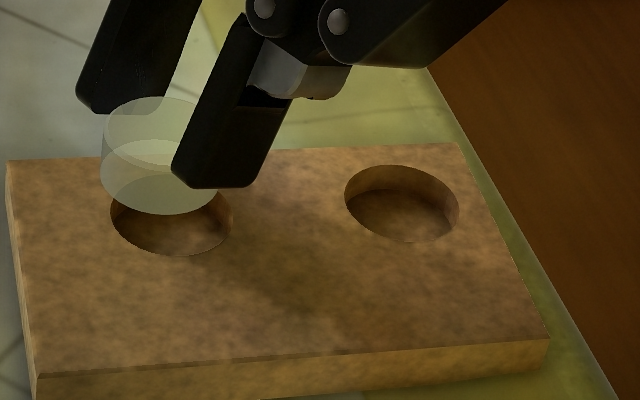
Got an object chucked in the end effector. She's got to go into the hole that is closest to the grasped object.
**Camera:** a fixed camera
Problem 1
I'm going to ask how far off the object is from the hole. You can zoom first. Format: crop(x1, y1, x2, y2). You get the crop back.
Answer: crop(40, 50, 290, 300)
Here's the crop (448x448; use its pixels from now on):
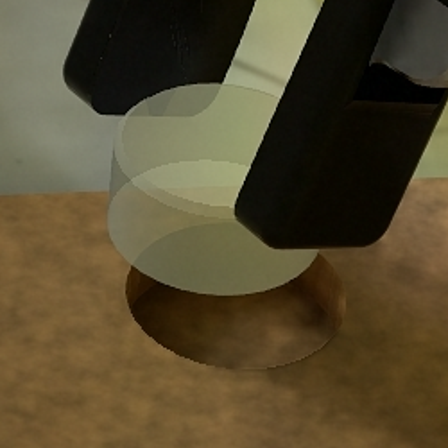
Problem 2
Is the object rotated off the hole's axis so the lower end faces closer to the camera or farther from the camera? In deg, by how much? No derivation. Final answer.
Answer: Closer, 1.4°
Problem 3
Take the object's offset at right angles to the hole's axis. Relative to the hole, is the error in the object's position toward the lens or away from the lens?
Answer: Away from the lens
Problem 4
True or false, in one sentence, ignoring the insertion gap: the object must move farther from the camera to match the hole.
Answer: False, it must not move farther from the camera.
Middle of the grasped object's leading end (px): [215, 225]
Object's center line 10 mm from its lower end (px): [222, 162]
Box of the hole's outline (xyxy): [125, 223, 345, 369]
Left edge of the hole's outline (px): [125, 282]
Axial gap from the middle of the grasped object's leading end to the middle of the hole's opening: 5.9 mm
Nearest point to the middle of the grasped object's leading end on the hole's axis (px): [240, 258]
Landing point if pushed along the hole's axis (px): [211, 261]
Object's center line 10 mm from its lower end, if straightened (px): [221, 164]
